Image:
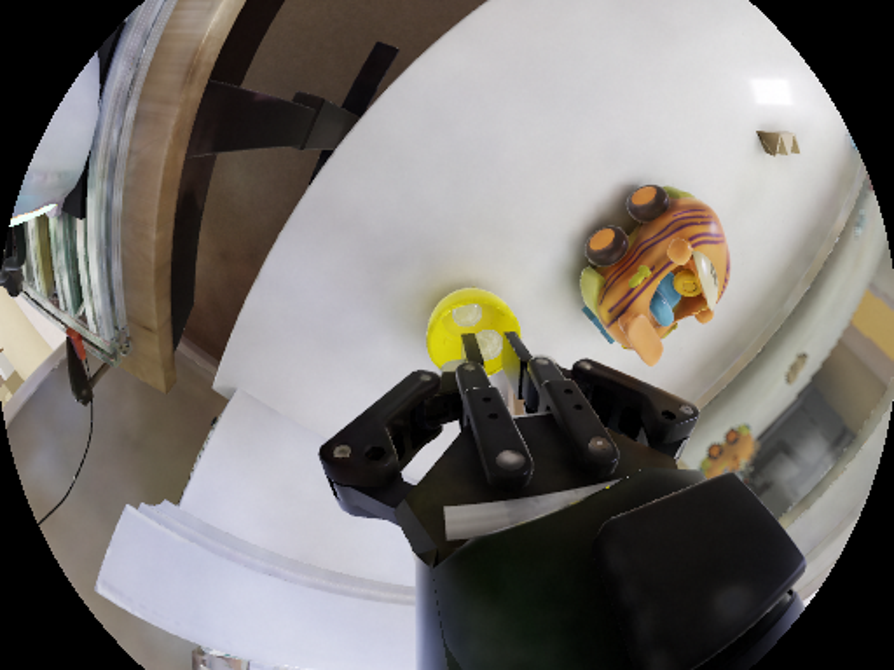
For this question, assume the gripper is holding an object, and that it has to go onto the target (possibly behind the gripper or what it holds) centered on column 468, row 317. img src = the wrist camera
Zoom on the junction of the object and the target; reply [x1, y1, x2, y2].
[400, 240, 580, 420]
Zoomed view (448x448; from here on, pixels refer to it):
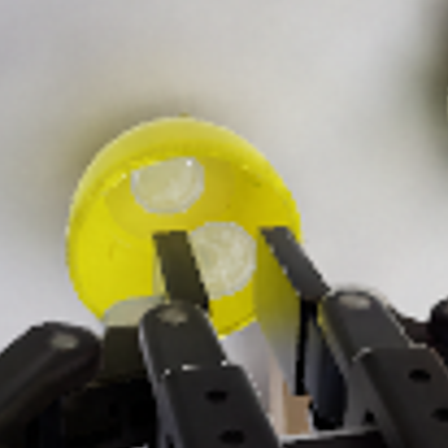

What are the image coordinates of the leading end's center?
[214, 253]

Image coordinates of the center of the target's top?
[169, 190]

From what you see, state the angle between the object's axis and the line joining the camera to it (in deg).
39°

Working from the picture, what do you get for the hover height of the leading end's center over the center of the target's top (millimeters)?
33.8 mm

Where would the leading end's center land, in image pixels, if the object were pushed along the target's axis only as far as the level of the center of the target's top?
[191, 182]
